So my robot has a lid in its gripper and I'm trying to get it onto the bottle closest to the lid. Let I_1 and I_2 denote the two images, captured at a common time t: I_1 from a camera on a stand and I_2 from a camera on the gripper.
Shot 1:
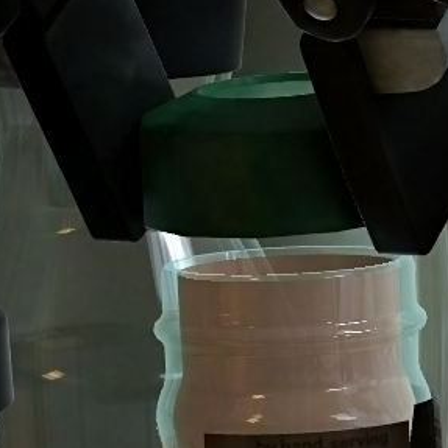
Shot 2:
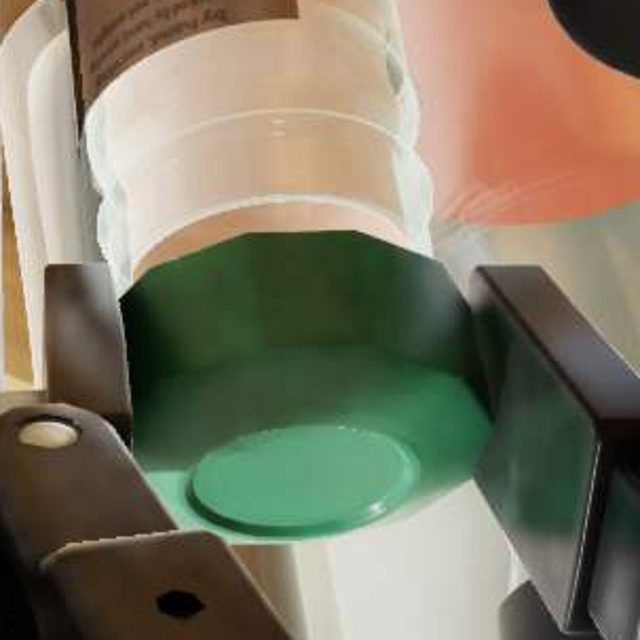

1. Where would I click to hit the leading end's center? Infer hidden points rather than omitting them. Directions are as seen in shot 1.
(290, 210)

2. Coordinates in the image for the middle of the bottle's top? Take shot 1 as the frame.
(287, 259)

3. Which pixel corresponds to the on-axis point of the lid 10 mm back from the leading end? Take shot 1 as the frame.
(285, 138)

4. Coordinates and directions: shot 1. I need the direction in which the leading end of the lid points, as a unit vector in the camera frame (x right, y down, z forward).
[0.08, 0.98, 0.21]

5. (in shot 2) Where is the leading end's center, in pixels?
(277, 345)

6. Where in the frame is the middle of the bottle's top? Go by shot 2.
(270, 284)

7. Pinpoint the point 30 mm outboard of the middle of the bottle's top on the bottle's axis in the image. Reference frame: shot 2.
(303, 536)

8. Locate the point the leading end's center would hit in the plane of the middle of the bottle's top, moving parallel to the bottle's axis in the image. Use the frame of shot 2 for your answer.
(270, 293)

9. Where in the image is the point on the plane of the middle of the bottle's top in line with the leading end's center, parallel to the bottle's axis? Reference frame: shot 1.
(292, 258)

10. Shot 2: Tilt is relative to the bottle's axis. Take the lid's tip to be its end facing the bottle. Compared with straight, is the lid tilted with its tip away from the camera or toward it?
It's tilted with its tip away from the camera.

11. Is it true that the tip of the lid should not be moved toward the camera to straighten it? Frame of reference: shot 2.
No

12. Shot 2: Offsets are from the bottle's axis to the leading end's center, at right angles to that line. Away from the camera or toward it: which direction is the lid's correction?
Toward the camera.

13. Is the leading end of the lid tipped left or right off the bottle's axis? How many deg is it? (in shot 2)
0.6° left

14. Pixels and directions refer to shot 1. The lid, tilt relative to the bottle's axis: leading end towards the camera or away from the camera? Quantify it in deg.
4.2° away
